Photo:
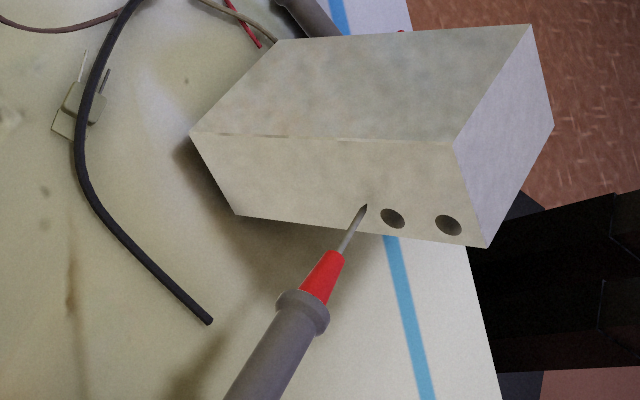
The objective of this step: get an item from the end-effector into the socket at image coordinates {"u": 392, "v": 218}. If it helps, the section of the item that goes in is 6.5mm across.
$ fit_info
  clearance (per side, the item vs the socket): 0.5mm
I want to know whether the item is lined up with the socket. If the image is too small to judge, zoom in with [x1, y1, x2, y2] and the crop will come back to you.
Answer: [330, 140, 450, 260]
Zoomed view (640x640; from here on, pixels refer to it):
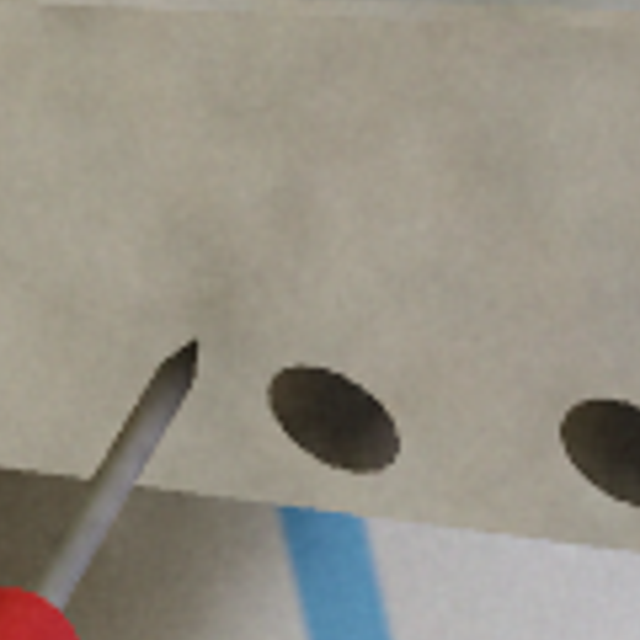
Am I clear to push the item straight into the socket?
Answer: Not yet. Swing the item's back end 3.5 degrees left and 7.7 degrees away from the camera, pivoting on its leading end. Move the item 8.1 mm right. Then push it straight in.
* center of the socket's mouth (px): [333, 419]
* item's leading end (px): [198, 336]
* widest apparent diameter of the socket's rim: 147 px
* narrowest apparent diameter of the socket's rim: 85 px
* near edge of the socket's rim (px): [359, 384]
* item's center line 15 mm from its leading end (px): [84, 529]
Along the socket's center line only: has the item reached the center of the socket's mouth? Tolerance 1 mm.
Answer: yes
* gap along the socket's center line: 0.1 mm
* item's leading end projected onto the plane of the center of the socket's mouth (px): [199, 334]
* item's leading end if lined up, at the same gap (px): [332, 421]
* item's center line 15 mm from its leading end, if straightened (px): [55, 539]
